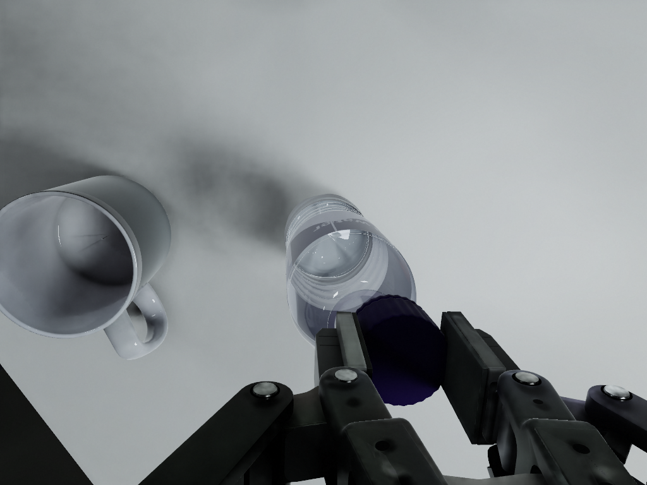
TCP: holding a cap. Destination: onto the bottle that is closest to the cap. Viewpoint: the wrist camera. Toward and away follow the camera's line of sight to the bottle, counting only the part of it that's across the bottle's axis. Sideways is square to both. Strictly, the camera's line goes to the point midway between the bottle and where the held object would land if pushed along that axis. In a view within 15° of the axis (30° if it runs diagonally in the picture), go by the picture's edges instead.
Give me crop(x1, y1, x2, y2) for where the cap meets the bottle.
crop(290, 170, 490, 370)
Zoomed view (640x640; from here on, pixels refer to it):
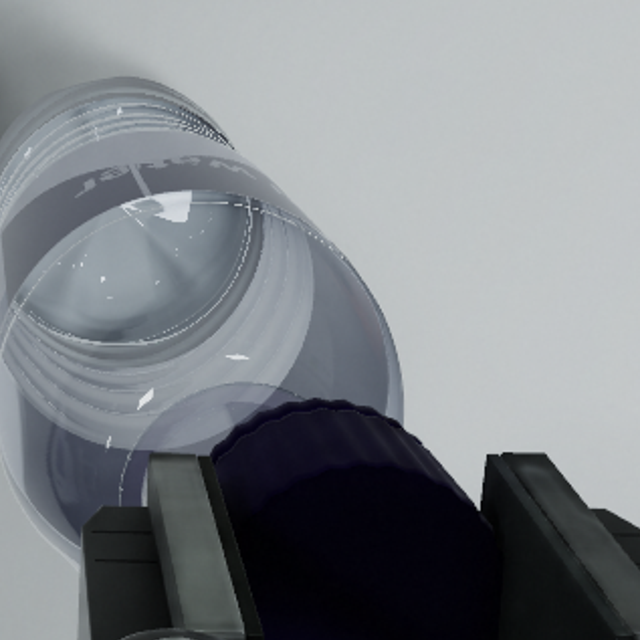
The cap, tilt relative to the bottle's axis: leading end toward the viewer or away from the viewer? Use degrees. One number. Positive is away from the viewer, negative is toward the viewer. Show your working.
If it were straight, the cap would be seen about 26° from end-on
It's seen about 21° from end-on
Its rear end leans 26 - 21 = 5° toward the viewer, so its leading end points away from the viewer
So: 5
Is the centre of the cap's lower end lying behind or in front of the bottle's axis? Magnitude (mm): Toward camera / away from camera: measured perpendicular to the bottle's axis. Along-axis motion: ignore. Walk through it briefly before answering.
Leading end at (315, 528), bottle at (239, 499)
Gap along the axis ≈ 30.5 mm
Pushed straight on, it lands at (265, 434)
Its miss has a component of 48.2 px toward the viewer
Scale that way ≈ 7.3 px/mm
Offset = 48.2 / 7.3 = 6.6 mm
So: in front, 6.6 mm
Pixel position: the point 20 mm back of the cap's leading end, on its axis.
(352, 594)
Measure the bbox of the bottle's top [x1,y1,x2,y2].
[119, 384, 358, 612]
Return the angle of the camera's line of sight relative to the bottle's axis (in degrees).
24 deg
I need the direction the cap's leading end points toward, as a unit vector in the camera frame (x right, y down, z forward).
[-0.06, -0.15, 0.99]
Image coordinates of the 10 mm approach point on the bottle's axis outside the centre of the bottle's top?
(253, 530)
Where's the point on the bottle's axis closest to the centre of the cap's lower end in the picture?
(284, 603)
